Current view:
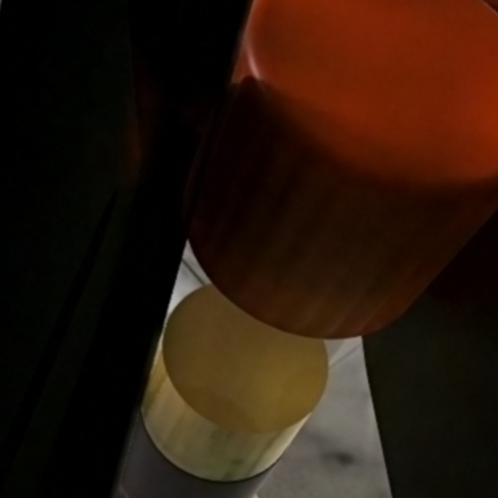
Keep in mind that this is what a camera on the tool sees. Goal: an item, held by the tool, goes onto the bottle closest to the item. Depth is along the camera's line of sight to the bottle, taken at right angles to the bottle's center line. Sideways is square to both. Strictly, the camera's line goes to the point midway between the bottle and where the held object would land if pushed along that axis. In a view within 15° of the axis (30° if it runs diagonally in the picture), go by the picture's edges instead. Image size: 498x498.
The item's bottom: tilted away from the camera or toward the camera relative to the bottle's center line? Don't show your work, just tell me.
away

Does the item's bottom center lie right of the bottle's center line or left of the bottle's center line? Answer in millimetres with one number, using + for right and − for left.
-1

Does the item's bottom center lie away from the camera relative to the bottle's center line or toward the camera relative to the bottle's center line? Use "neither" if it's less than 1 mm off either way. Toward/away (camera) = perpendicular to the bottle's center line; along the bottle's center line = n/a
toward

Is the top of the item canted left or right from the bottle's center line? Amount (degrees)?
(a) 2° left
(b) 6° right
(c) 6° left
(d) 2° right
d
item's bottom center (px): [308, 221]
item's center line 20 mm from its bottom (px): [395, 75]
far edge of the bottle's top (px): [278, 290]
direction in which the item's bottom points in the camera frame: [-0.23, 0.54, 0.81]
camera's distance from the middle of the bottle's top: 9.9 cm
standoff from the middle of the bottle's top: 28 mm
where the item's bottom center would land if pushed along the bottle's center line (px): [235, 364]
